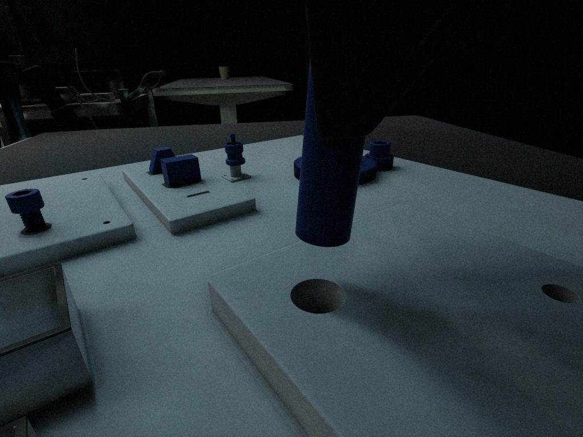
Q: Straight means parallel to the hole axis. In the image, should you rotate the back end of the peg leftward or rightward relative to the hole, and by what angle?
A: Leftward, 5°

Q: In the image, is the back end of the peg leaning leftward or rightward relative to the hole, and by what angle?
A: Rightward, 5°

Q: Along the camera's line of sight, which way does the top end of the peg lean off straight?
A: Away from the camera

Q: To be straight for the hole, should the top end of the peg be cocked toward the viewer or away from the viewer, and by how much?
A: Toward the viewer, 4°

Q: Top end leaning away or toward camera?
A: away

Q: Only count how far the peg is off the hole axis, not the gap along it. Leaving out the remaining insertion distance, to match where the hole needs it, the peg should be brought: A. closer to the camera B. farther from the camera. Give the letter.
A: A

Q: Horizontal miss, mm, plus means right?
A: 1 mm

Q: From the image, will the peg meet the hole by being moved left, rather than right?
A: Yes
